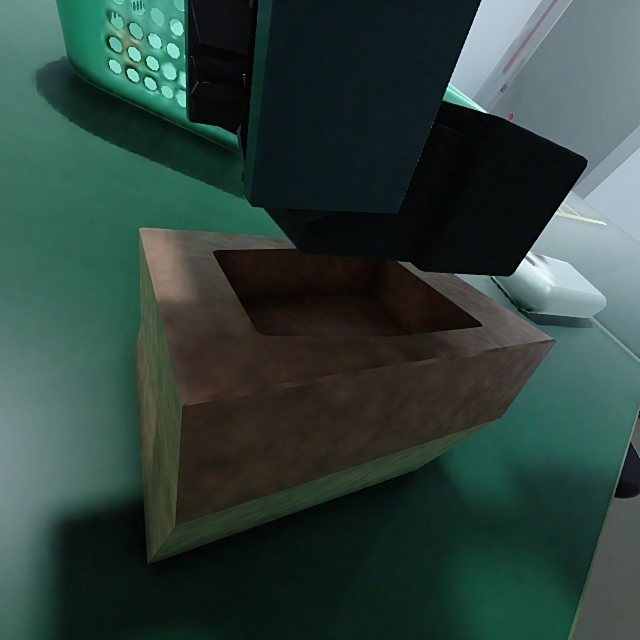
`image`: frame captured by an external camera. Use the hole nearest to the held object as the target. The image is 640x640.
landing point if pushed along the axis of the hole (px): (356, 284)
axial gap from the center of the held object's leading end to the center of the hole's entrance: 16.4 mm
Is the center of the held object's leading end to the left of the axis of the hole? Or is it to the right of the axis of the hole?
right
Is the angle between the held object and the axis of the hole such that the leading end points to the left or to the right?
left
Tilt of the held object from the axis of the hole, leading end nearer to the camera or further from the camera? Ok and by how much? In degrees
further, 1.4°
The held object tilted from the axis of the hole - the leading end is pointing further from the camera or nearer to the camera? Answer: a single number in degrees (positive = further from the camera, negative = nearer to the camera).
1.4
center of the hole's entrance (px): (345, 284)
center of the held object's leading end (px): (375, 228)
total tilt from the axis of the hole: 4.2°
